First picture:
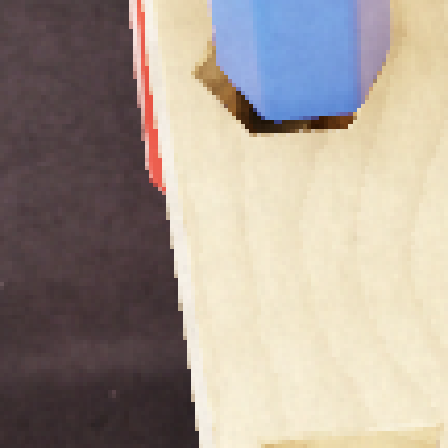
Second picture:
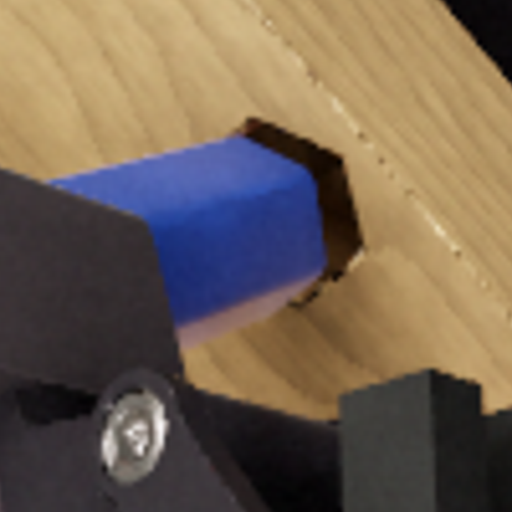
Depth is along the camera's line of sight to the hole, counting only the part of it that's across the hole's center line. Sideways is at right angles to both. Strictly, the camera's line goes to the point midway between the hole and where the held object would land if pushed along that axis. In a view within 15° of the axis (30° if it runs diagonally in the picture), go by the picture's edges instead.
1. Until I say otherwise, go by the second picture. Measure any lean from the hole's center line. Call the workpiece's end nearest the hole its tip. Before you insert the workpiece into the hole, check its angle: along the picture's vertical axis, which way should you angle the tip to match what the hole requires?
Up

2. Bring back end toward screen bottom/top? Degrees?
Toward screen bottom, 11°

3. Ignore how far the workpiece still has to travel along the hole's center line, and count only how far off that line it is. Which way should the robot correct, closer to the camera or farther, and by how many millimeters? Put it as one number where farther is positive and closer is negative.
-1.5 mm

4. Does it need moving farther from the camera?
No.
